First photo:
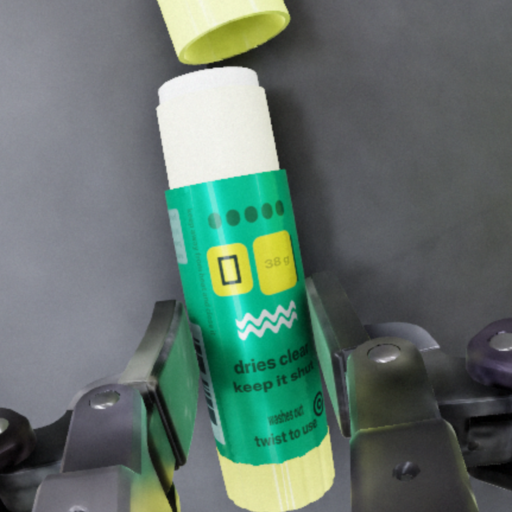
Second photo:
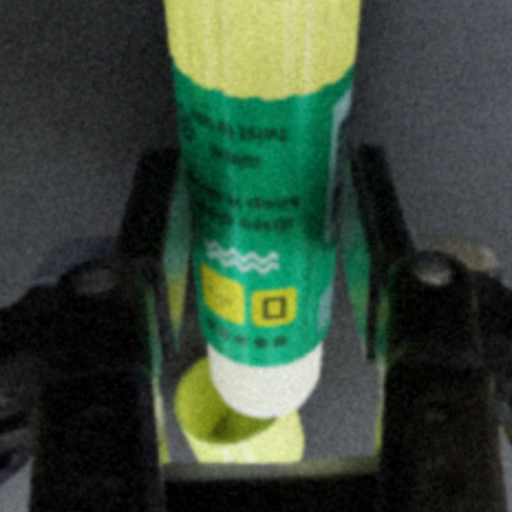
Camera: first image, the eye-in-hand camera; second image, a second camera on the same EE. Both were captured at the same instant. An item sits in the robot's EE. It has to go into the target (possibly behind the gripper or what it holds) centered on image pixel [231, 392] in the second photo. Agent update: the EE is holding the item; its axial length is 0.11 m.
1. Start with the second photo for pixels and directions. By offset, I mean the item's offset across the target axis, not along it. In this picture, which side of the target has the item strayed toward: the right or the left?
It has strayed toward the right.
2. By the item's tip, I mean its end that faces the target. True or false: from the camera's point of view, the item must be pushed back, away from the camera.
True
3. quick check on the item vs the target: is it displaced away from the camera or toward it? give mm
toward the camera, 5.1 mm
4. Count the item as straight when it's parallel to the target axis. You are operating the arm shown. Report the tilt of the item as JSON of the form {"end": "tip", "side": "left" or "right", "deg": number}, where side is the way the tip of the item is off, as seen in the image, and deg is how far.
{"end": "tip", "side": "left", "deg": 9.5}
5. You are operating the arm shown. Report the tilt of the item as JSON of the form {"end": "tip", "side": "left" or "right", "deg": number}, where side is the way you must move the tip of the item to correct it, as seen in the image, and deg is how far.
{"end": "tip", "side": "right", "deg": 9.5}
